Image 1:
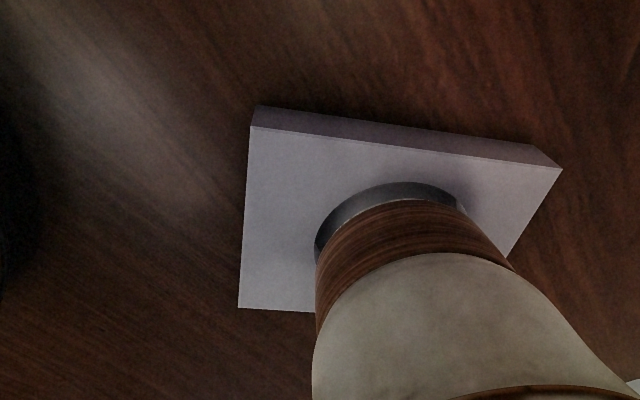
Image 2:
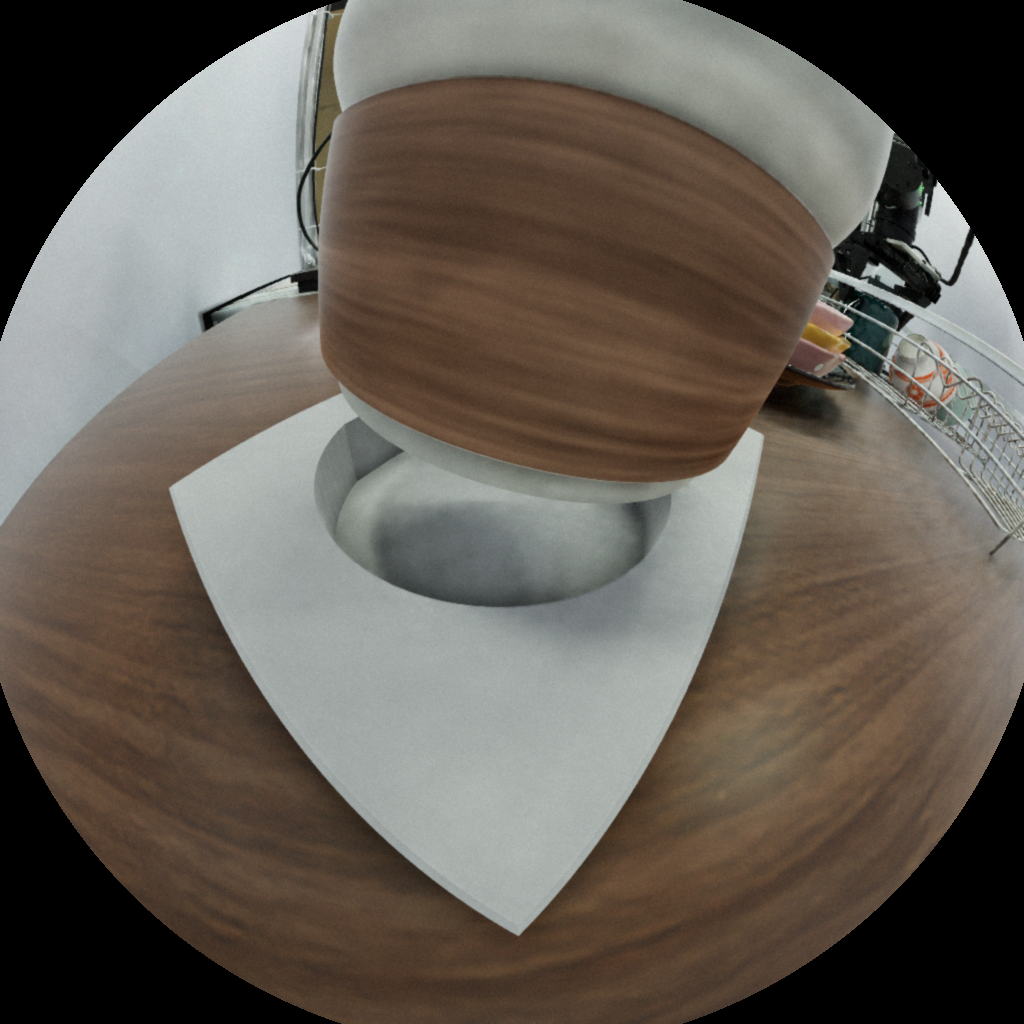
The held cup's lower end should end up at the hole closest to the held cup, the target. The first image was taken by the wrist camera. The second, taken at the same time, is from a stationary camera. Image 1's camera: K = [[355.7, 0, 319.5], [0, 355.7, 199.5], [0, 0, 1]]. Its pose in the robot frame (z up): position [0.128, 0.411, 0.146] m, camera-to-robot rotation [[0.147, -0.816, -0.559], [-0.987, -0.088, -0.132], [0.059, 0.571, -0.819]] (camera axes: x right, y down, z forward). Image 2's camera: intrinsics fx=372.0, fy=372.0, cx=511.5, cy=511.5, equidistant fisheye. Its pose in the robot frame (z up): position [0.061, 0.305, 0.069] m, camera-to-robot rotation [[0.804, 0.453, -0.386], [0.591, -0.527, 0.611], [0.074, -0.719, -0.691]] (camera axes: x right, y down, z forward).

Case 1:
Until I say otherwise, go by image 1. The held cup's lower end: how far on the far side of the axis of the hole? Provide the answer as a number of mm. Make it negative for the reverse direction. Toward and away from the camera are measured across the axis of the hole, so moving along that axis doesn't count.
-6
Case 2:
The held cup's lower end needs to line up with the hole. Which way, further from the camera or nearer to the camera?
Further
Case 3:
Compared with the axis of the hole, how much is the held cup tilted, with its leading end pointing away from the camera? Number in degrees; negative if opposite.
8
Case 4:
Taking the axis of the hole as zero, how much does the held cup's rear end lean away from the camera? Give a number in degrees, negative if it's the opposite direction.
-8
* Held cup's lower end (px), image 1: (398,267)
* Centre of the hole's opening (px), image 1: (391,248)
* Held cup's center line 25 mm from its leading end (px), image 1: (415,312)
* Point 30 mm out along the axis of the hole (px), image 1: (409,300)
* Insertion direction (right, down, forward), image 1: [-0.06, -0.57, 0.82]
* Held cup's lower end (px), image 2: (532,372)
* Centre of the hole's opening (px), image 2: (494,449)
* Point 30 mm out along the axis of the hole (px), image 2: (504,298)
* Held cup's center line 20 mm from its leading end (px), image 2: (563,263)
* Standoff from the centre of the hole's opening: 17 mm
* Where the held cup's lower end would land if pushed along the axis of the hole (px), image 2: (523,453)
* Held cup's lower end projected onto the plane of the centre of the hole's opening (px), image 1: (389,239)
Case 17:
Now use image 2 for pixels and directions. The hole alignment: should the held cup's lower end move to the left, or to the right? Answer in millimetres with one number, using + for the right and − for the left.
-6
